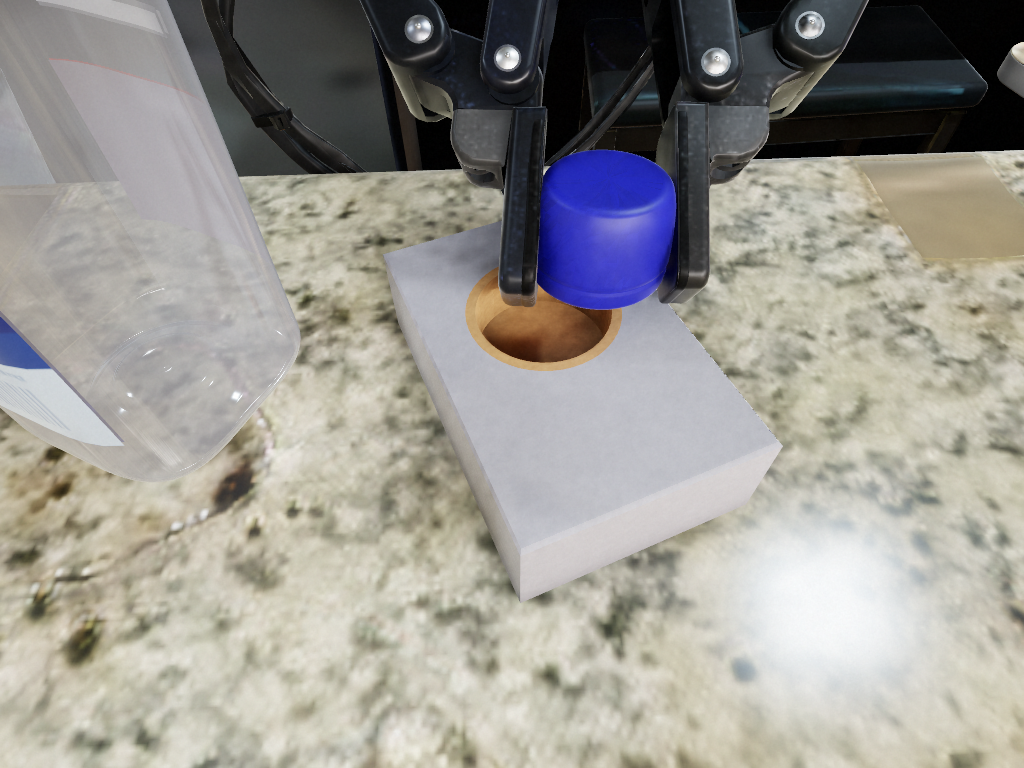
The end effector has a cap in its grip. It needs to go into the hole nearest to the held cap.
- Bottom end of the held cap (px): (596, 270)
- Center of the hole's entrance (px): (543, 309)
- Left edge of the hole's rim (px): (475, 304)
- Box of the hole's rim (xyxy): [475, 263, 611, 362]
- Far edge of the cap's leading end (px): (597, 231)
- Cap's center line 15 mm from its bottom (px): (602, 214)
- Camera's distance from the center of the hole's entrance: 15.4 cm
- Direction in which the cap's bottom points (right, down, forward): [0.01, 0.66, 0.75]
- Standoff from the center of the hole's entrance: 10.4 mm
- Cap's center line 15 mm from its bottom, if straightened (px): (602, 217)
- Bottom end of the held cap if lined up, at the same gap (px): (544, 277)
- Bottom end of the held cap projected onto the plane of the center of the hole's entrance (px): (591, 302)
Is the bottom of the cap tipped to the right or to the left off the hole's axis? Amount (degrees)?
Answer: 0 degrees
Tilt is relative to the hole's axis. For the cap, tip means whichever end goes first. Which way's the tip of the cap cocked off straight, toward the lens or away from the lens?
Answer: Toward
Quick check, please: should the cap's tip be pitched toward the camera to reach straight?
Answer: No
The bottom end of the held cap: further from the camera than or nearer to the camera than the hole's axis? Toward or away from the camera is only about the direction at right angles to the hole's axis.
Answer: Further
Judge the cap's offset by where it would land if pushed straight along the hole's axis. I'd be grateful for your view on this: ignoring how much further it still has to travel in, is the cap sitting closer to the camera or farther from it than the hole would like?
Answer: farther
